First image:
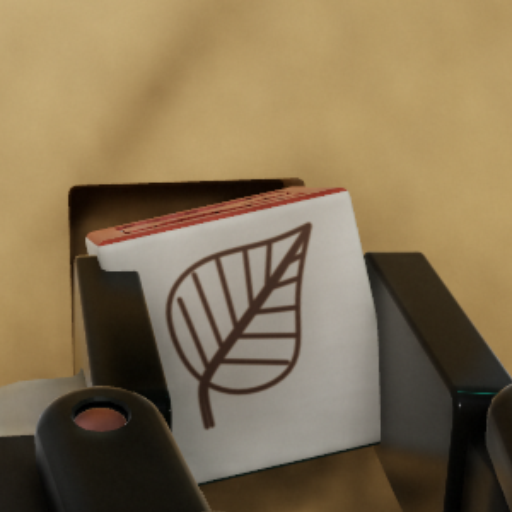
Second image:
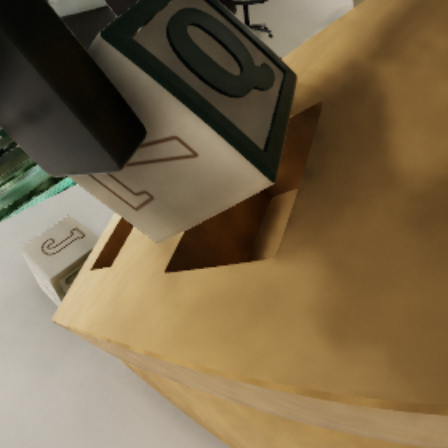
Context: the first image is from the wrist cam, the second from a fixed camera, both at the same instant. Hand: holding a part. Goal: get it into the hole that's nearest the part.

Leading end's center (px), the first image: (215, 317)
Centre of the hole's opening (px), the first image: (190, 300)
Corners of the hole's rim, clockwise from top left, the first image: (67, 185), (304, 177), (313, 415), (74, 423)
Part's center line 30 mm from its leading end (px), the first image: (251, 341)
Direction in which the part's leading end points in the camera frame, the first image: [-0.03, 0.01, 1.00]
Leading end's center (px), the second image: (231, 160)
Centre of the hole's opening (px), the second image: (241, 191)
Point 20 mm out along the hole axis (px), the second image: (158, 125)
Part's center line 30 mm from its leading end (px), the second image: (103, 53)
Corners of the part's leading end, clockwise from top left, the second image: (205, 146), (300, 75), (278, 185), (158, 247)
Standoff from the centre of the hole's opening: 0.54 cm
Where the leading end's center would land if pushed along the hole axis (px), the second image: (252, 177)
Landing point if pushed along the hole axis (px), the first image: (210, 313)
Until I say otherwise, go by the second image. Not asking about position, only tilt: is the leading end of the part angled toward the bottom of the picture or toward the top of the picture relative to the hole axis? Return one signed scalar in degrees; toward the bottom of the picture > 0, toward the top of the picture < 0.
1
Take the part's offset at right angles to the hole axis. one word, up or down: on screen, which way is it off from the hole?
up
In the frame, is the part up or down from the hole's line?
It's up from the line in the frame.
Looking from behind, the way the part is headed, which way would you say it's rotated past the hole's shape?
Counterclockwise.
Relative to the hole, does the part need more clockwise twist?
Yes.
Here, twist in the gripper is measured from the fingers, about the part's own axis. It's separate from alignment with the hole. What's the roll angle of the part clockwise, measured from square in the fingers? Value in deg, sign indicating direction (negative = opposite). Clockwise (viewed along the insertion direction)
-11
